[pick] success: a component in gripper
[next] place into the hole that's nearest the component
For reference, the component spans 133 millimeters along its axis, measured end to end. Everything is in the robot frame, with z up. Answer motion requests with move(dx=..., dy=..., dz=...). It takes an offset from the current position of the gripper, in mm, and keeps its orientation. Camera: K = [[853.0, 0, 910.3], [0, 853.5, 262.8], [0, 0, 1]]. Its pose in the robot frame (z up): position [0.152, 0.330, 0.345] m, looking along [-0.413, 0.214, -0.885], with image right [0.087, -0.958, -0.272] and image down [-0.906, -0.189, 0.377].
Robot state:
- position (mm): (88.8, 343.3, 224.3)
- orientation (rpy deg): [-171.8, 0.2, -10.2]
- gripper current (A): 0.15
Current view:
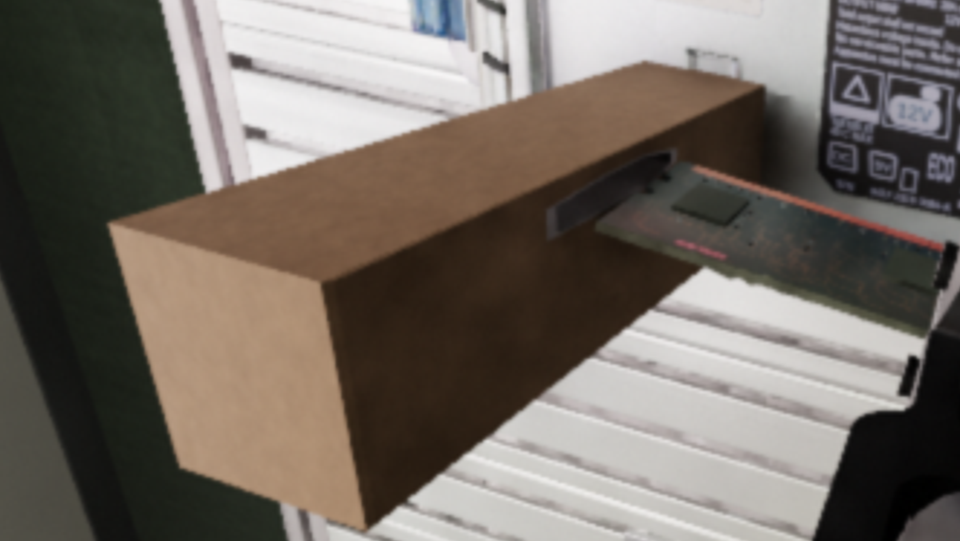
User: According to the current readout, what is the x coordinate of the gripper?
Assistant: 88.8 mm

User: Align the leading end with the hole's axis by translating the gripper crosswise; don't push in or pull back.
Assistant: move(dx=0.2, dy=0.0, dz=0.0)
